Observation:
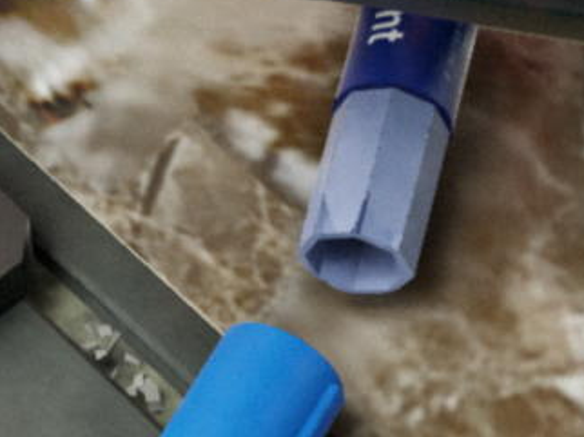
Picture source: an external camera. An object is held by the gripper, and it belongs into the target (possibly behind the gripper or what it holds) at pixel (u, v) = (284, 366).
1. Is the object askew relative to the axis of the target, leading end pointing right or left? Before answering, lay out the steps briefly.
Leading end at (355, 264)
30 mm back along its center line: (395, 110)
If it were straight, that would be at (438, 129)
The difference has a component of 46.4 px left
At about 6.19 px/mm, that's 46.4 / 6.19 = 7.5 mm
Its back end leans asin(7.5 / 30) = 14° that way, so its leading end points right
Answer: Right

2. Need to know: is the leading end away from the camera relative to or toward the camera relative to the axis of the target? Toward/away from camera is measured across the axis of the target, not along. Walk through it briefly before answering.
Leading end at (355, 264), target at (284, 366)
Gap along the axis ≈ 20.1 mm
Pushed straight in, it lands at (295, 361)
Its miss has a component of 10.2 px toward the camera
Scale that way ≈ 3.14 px/mm
Offset = 10.2 / 3.14 = 3.2 mm
Answer: Toward
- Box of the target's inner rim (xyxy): [228, 324, 340, 406]
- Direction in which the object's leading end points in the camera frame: [-0.28, 0.87, -0.41]
